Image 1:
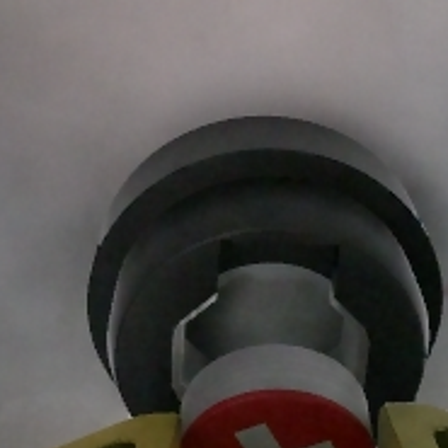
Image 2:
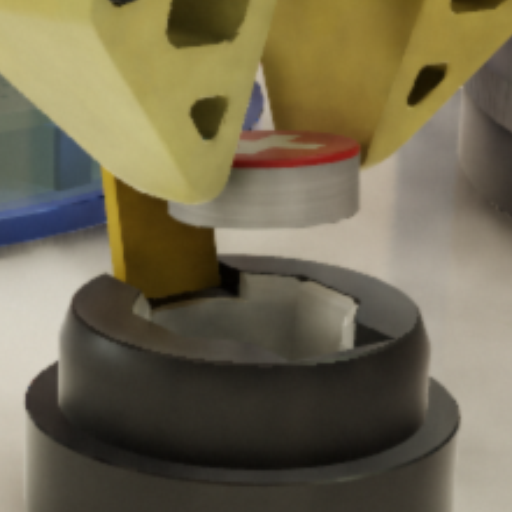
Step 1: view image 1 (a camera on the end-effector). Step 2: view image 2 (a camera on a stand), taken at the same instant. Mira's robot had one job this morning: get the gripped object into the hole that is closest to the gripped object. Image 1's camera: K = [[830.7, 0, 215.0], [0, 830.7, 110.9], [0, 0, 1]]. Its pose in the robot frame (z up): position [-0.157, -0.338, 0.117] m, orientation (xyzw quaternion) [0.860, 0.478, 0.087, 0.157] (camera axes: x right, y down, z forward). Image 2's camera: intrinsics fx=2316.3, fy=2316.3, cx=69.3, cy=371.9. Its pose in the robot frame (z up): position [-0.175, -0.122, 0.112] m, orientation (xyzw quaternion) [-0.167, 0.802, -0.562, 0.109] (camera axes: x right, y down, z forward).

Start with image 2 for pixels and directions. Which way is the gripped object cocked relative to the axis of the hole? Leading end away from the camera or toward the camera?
toward

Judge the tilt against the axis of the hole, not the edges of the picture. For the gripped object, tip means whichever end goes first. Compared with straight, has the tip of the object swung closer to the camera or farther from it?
closer

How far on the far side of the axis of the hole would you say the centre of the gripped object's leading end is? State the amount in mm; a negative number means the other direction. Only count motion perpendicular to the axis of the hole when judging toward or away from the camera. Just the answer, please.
-0.1

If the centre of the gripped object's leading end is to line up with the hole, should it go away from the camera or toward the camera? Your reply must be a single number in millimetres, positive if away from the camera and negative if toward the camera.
+0.1

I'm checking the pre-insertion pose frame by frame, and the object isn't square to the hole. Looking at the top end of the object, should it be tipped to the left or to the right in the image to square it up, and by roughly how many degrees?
To the right, about 3°

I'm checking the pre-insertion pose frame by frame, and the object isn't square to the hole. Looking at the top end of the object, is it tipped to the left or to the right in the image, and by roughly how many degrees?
To the left, about 3°

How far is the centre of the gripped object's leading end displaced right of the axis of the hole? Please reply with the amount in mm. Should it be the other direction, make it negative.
+0.5

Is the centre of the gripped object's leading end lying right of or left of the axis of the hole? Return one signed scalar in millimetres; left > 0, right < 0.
-0.5

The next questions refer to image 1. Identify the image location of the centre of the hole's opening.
[270, 353]

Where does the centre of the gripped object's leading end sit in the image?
[273, 413]

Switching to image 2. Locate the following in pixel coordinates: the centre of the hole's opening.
[255, 309]

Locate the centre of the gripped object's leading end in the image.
[264, 212]

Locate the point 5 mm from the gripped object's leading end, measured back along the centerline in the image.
[263, 169]

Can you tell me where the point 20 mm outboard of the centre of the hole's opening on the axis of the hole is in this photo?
[262, 143]

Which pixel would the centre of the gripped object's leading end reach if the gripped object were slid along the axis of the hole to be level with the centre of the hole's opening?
[259, 309]

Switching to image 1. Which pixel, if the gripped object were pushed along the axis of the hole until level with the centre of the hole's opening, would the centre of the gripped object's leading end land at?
[267, 350]

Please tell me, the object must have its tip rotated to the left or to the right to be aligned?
To the left.

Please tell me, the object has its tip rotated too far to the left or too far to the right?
Too far to the right.
